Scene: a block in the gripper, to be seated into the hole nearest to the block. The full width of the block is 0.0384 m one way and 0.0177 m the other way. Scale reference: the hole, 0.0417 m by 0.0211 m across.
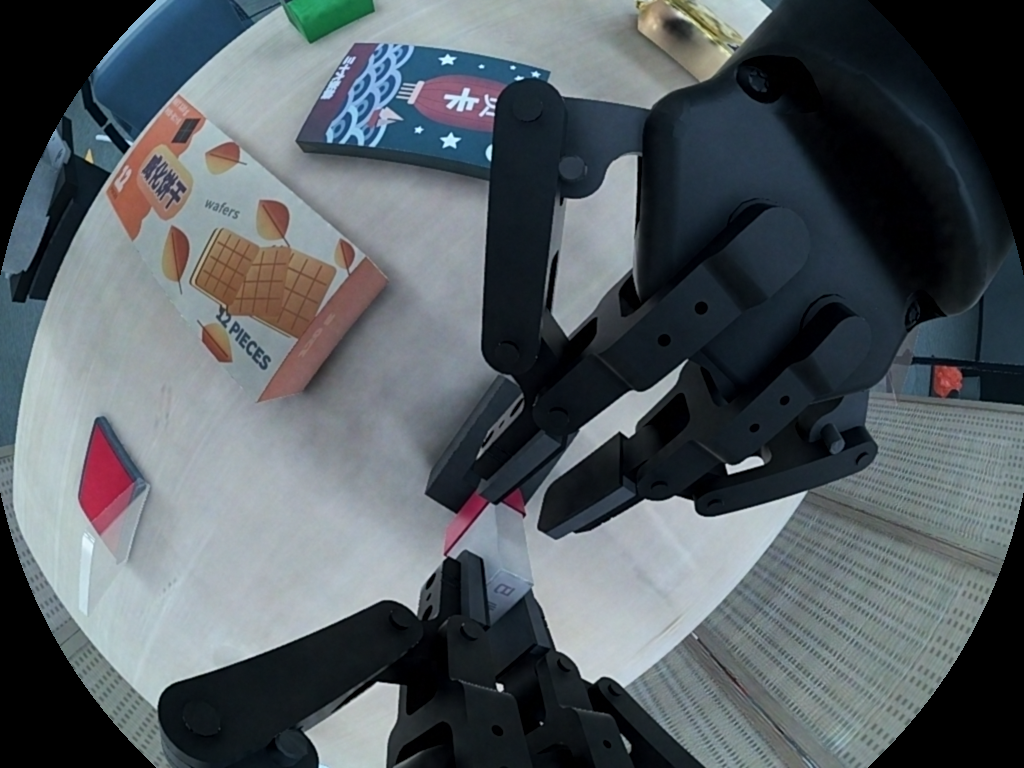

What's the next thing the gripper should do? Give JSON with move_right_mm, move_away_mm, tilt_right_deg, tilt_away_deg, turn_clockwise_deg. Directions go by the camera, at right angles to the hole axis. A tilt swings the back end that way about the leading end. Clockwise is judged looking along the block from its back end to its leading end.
{"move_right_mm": 16.4, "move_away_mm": -22.6, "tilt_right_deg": 3, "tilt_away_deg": -6, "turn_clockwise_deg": 0}
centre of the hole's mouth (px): (504, 456)
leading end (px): (482, 510)
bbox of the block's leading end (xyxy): [445, 471, 521, 545]
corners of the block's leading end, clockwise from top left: (490, 471), (521, 490), (475, 545), (445, 528)
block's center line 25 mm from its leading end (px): (483, 540)
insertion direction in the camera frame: [-0.13, -0.07, 0.99]
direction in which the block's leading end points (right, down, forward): [-0.10, -0.18, 0.98]
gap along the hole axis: 5.1 mm
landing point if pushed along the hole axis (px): (481, 506)
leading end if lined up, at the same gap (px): (505, 459)
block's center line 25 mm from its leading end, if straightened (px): (485, 534)
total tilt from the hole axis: 7°
